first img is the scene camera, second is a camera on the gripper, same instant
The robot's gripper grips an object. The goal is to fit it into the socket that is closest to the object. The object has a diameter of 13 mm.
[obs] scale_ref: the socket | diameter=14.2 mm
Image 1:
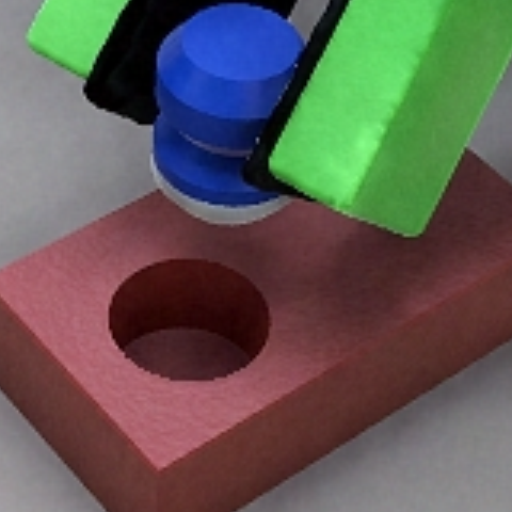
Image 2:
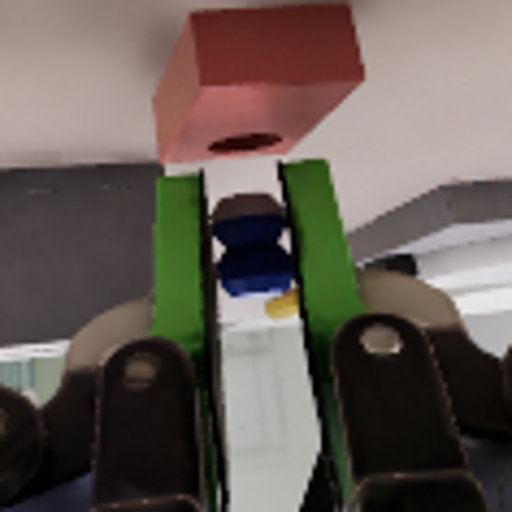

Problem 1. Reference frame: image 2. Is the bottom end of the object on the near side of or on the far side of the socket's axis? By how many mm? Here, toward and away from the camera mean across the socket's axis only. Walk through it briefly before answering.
Image 2: leading end at (244,197), socket at (244,143)
Image 1: leading end at (226,185), socket at (189,317)
Let g be the gap along the axis, d the offset away from image 2's camera, and s the offset to the right in image 2
s ≈ -1.5 mm
In image 2 it looks 9.1 mm out along the axis: 0.98 g + 0.22 d = 9.1
In image 1 it looks 11.5 mm out along the axis: 0.66 g - 0.62 d - 0.43 s = 11.5
Solving: g = 10.7 mm, d = -6.2 mm
Final answer: near side, 6.2 mm

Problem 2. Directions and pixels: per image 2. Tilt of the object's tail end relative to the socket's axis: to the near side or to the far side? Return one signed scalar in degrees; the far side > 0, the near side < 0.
0

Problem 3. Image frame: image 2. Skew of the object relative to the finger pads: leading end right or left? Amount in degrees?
left, 1°
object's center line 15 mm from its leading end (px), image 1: (239,51)
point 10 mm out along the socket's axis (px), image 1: (195,239)
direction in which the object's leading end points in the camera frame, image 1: [-0.07, 0.70, 0.71]
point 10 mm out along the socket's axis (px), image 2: (253,198)
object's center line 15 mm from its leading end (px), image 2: (258,288)
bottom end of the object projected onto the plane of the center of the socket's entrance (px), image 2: (235,137)
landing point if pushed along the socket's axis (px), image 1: (218,270)
